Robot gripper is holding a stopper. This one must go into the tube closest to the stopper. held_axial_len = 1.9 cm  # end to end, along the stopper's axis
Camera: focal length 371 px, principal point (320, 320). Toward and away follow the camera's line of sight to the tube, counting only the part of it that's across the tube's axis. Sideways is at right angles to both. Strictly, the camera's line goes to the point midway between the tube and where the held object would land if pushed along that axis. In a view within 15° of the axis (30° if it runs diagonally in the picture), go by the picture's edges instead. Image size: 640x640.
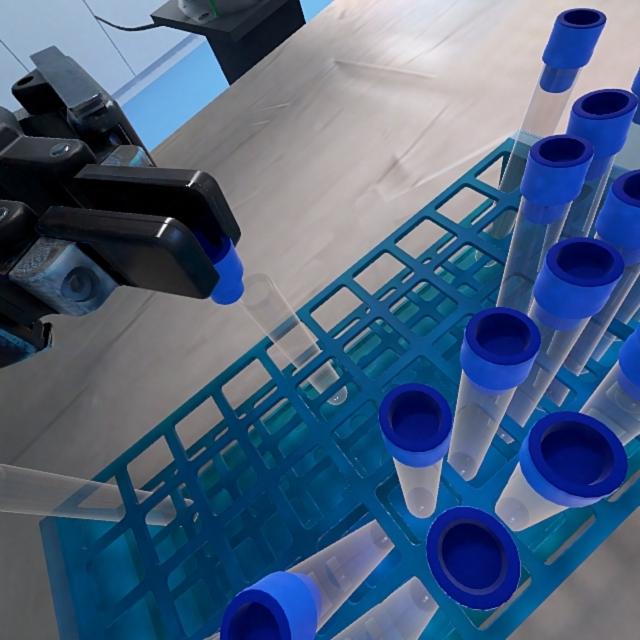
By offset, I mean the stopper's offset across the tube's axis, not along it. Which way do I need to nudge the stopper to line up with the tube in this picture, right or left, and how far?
Right, 5.9 mm
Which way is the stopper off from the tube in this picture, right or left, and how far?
Left, 5.9 mm
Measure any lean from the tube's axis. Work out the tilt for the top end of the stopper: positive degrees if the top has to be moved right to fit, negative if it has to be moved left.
-10°
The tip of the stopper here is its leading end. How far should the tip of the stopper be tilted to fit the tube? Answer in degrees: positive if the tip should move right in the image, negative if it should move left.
+10°
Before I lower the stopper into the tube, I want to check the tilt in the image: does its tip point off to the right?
No
